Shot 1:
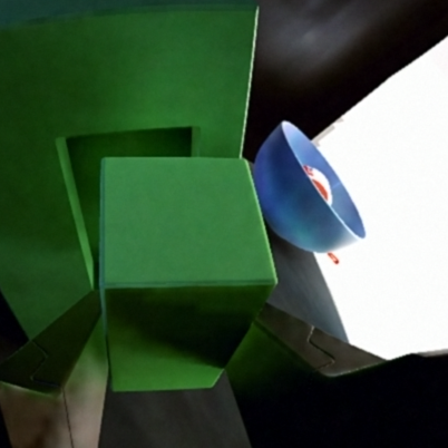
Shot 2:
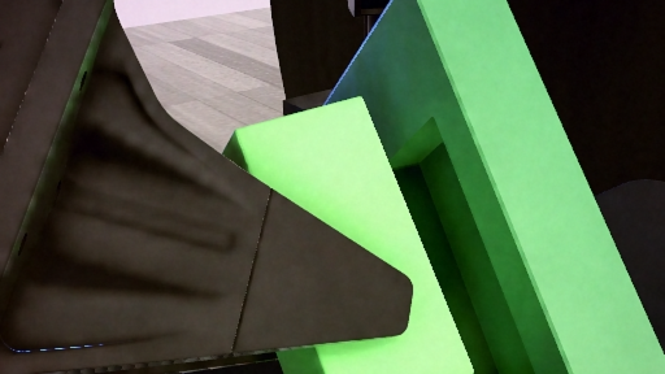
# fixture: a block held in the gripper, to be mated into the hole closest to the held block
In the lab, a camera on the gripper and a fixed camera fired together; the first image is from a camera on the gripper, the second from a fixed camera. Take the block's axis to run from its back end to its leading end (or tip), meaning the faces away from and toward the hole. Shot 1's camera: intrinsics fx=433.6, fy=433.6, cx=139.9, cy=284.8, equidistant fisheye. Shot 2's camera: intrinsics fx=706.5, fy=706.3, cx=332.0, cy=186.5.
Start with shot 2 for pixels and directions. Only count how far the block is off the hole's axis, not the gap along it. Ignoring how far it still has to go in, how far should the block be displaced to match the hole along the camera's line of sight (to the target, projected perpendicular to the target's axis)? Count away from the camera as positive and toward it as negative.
+5.3 mm
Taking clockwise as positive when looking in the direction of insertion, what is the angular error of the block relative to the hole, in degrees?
5°
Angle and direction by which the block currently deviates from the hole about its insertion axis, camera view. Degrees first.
5° clockwise
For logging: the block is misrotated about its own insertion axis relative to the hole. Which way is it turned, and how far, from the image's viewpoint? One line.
clockwise 5 degrees
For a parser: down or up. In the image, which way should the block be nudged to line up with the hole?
down
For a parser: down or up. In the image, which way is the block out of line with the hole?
up
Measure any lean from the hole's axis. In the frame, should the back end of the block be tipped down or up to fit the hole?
up
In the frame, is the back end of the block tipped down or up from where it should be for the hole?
down
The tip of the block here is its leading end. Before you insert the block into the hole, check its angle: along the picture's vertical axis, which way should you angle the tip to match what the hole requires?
Down
